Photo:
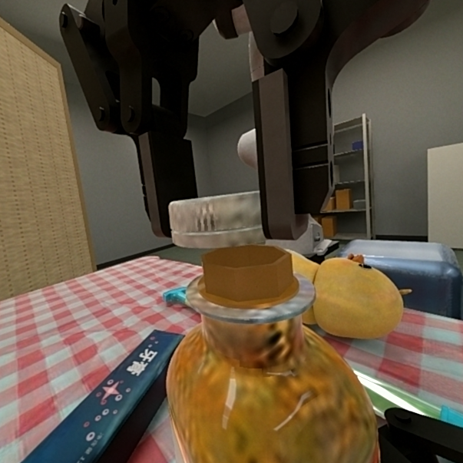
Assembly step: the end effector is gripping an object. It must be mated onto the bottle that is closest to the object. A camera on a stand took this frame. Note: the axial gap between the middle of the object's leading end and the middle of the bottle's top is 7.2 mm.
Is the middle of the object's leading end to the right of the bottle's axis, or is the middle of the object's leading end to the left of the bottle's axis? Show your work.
Lower end at [224, 235], bottle at [242, 253]
Gap along the axis ≈ 7.2 mm
Pushed straight on, it lands at [227, 255]
Its miss has a component of 15.2 px to the left
Scale that way ≈ 2.97 px/mm
Offset = 15.2 / 2.97 = 5.1 mm
So: left
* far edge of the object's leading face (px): [225, 227]
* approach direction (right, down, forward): [0.13, 0.99, 0.10]
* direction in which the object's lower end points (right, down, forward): [0.12, 0.99, 0.11]
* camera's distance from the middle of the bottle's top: 7.4 cm
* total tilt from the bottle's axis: 0 degrees
